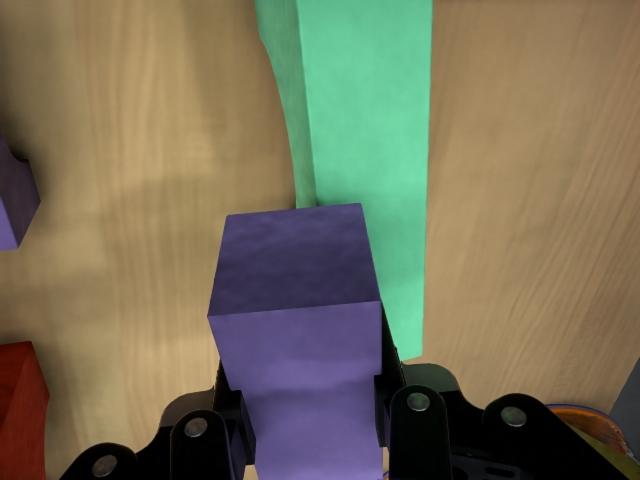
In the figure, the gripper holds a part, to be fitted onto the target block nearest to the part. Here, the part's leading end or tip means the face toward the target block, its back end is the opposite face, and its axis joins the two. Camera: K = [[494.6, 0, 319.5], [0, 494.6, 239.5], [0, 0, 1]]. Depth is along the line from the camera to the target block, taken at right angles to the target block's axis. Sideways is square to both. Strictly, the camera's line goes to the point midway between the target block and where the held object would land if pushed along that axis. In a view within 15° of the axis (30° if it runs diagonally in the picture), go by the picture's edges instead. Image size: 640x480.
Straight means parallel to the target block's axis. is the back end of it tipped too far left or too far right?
left
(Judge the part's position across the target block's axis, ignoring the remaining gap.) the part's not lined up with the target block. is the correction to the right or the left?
to the right
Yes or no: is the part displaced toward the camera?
No
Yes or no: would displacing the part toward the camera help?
Yes
